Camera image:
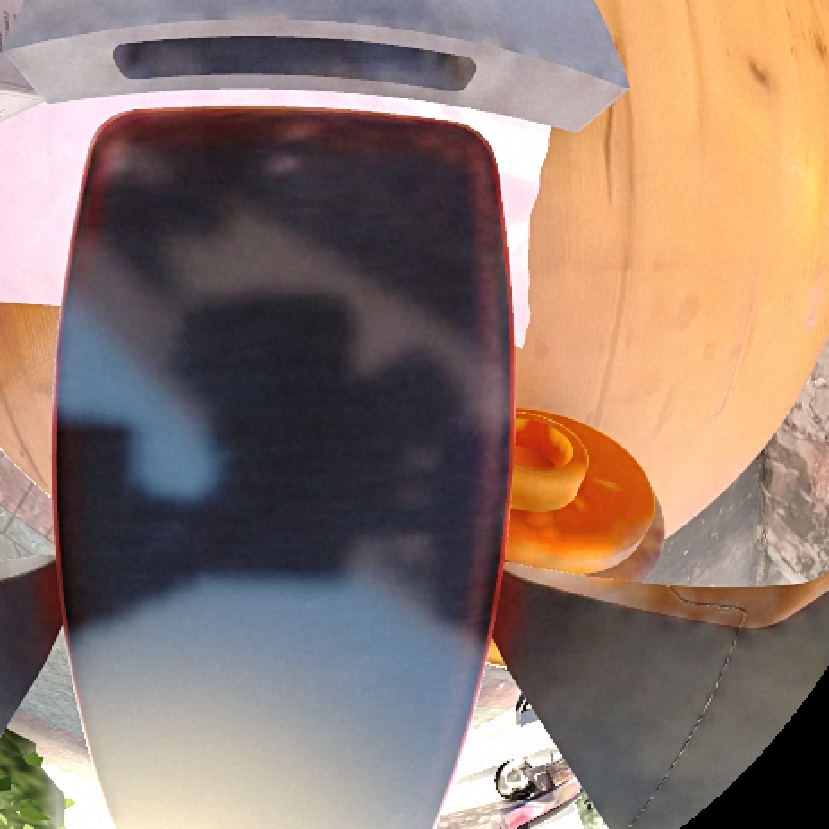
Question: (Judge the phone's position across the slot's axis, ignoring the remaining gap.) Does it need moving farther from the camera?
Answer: Yes.
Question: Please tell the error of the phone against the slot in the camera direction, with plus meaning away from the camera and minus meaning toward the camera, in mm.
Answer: -1 mm
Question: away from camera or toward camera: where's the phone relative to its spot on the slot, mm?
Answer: toward camera, 1 mm
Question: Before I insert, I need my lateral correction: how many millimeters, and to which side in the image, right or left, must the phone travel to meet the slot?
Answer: 1 mm, left
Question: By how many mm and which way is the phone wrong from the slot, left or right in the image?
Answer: 1 mm right
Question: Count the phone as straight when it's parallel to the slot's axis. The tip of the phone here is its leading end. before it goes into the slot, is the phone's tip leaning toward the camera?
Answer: no
